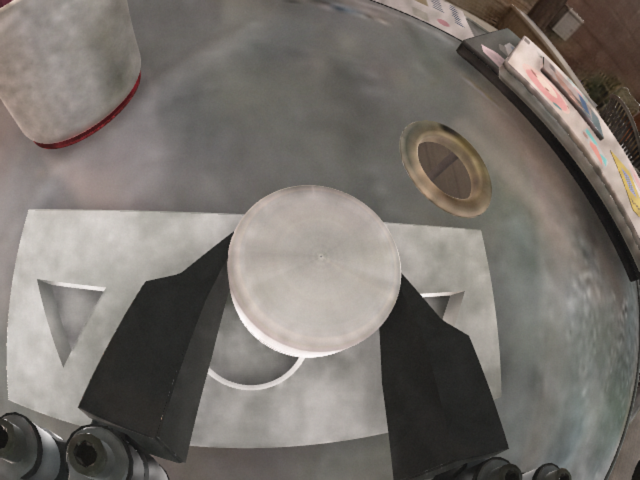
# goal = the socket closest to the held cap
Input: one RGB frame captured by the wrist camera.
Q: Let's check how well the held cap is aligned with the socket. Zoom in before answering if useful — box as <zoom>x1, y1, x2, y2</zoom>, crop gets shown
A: <zoom>160, 180, 460, 480</zoom>
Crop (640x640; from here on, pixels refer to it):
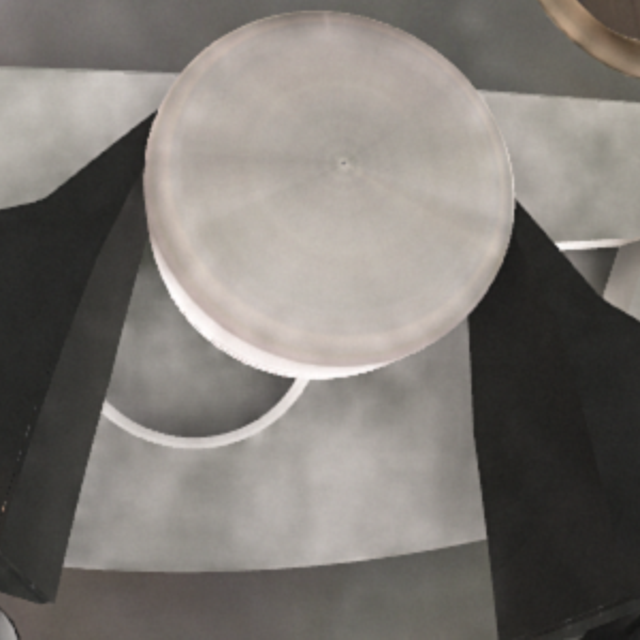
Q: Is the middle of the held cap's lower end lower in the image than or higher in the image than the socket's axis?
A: higher
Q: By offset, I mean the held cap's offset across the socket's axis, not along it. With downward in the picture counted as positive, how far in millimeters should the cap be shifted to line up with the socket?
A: +13 mm
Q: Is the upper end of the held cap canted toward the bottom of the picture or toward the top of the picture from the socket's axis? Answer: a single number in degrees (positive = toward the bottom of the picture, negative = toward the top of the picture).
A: -5.5
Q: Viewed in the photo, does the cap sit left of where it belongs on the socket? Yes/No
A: No
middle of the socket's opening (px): (190, 314)
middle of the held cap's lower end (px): (313, 216)
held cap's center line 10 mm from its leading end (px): (328, 190)
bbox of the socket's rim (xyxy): [56, 183, 323, 448]
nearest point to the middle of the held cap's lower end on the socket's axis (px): (188, 307)
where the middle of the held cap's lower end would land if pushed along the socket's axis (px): (289, 242)
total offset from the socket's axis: 20 mm
